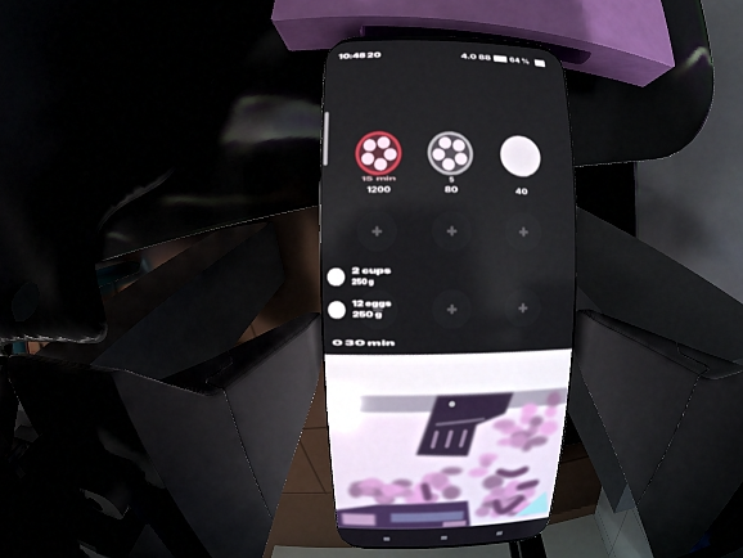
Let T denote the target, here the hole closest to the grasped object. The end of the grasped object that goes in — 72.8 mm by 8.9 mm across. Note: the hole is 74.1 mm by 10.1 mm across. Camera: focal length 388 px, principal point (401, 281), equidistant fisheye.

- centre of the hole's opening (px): (479, 40)
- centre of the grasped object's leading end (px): (446, 40)
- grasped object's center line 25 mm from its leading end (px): (449, 112)
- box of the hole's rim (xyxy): [361, 26, 590, 64]
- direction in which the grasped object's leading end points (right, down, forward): [-0.01, -1.00, -0.07]
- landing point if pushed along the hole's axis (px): (446, 34)
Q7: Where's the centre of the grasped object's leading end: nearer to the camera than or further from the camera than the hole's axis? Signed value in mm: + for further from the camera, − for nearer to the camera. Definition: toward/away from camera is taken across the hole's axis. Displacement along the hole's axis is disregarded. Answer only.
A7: -3
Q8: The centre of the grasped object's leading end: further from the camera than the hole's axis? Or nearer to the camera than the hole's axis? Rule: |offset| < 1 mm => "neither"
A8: nearer
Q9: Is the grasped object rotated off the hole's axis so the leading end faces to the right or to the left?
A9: left
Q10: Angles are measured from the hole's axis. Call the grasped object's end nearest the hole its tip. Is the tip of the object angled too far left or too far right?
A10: Too far left
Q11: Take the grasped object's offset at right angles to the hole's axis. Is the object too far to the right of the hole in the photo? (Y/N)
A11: N
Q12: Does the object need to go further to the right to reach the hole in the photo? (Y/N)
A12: Y
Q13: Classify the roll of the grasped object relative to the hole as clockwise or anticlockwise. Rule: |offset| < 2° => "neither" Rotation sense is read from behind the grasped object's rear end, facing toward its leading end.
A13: neither
